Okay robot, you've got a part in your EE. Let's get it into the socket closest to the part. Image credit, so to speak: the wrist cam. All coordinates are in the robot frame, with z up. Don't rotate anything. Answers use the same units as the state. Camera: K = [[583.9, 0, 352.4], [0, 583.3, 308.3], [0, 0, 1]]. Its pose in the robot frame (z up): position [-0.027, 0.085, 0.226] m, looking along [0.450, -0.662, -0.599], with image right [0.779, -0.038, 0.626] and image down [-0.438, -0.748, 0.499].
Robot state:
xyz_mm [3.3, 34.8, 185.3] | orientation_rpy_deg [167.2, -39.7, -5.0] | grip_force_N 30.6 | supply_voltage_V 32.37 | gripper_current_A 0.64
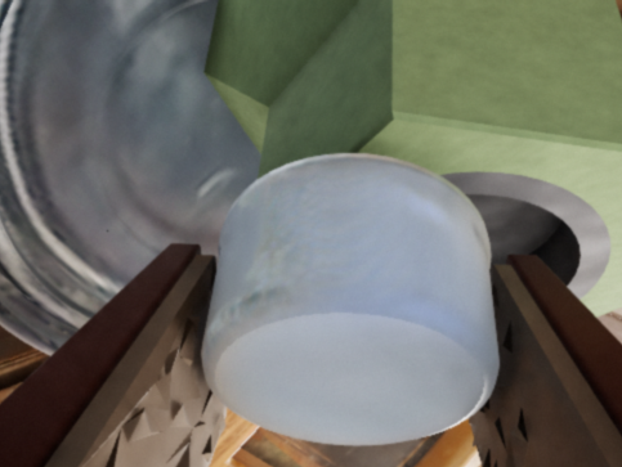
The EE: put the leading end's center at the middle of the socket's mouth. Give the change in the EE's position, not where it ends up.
[17.5, -10.4, 1.2]
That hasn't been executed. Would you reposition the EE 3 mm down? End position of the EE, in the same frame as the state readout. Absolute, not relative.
[3.3, 34.8, 182.3]
